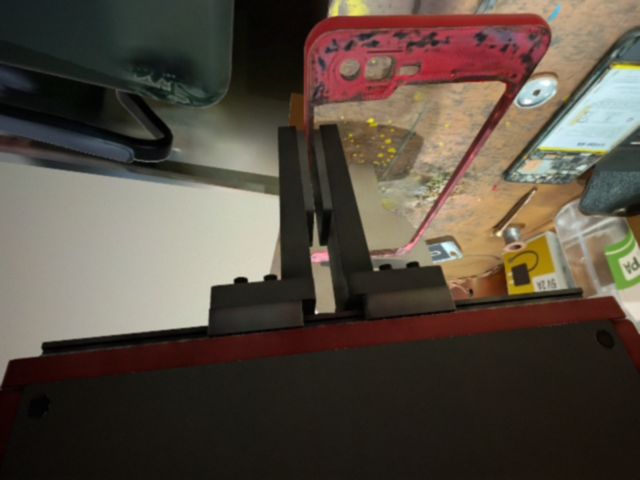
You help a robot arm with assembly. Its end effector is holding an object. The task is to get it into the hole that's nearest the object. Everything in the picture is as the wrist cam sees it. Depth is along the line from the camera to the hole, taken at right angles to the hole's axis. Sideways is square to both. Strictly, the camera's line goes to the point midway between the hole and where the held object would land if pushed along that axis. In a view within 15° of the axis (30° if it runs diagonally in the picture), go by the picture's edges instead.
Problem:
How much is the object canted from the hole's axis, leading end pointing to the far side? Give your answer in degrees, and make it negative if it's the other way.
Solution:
-2
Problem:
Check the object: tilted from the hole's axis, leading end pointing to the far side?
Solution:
no
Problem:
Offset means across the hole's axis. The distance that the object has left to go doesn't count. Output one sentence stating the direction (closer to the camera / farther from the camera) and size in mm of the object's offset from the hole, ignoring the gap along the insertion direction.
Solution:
The object is 20.4 mm closer to the camera.
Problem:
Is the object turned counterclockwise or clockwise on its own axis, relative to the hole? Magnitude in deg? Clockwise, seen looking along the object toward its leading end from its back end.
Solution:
8° counterclockwise
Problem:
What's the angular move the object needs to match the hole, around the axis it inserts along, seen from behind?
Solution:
8 degrees clockwise
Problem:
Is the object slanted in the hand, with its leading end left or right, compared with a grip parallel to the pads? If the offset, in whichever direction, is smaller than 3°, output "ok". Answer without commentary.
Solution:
ok
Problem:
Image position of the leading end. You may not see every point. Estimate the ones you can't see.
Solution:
(356, 256)
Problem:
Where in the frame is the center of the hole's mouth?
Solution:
(365, 263)
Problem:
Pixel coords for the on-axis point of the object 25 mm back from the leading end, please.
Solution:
(362, 239)
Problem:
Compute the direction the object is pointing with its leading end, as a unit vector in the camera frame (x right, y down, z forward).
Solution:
[-0.05, 0.47, 0.88]
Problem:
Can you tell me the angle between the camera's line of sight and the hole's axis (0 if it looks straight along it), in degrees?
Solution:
24
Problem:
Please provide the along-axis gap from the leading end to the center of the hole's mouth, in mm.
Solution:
51.6
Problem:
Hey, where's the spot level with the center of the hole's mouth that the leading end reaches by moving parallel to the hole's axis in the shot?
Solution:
(348, 279)
